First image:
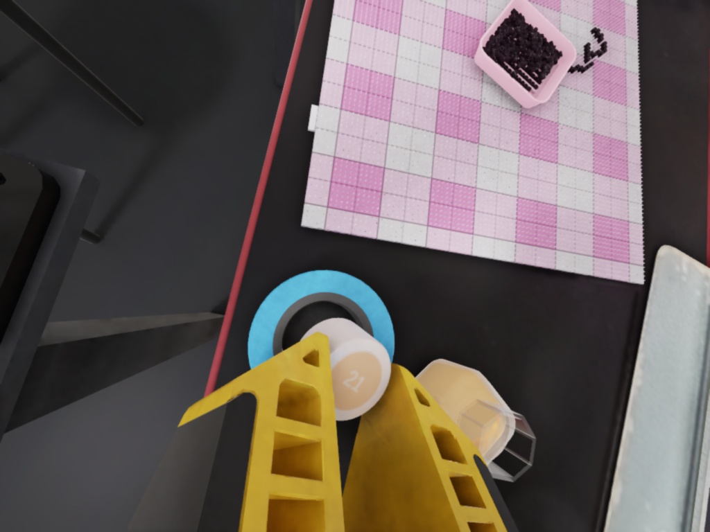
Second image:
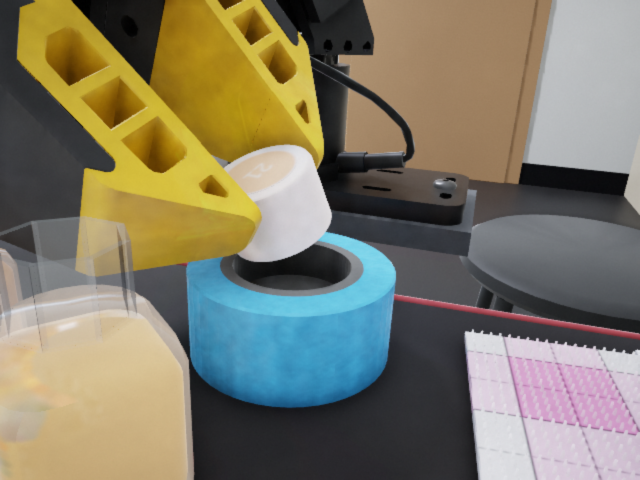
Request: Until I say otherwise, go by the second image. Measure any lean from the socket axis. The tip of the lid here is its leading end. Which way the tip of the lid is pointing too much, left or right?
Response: It points too much to the right.
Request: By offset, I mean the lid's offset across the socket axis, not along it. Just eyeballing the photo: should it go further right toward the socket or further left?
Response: It should go further right.
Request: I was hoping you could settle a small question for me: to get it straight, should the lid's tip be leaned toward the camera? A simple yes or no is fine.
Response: Yes
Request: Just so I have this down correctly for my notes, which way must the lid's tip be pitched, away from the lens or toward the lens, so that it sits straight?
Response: Toward
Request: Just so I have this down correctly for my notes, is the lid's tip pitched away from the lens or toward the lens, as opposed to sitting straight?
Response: Away
